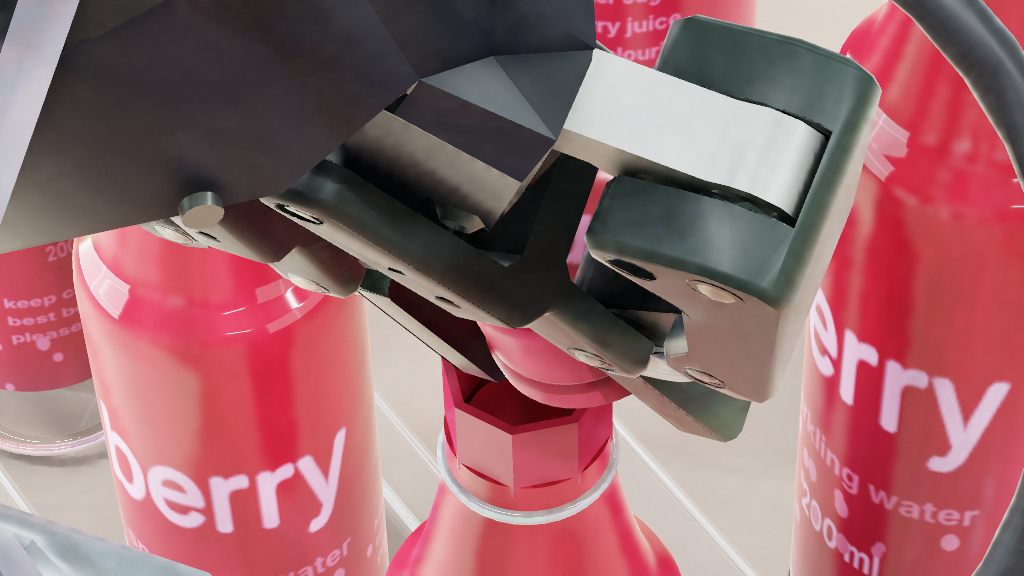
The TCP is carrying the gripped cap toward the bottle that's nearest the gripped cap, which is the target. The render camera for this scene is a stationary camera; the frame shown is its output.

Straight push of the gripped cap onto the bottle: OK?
Not yet. Swing the gripped cap's tail end 18° right and 5° to the far side, pivoting on its bottom. Move the gripped cap 9.6 mm left and 4.0 mm to the far side. Then guide it straight on.
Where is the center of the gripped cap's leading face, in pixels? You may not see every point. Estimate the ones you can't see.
[595, 315]
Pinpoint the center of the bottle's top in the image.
[526, 367]
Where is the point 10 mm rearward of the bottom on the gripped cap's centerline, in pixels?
[572, 274]
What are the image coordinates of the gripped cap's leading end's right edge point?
[700, 294]
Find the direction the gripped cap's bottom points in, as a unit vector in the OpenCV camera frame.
[0.33, 0.55, 0.77]
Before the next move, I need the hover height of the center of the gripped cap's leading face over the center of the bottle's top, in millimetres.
15.7
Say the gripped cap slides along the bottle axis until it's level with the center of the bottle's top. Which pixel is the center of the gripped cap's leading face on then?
[595, 388]
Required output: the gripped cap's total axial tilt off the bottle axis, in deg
19
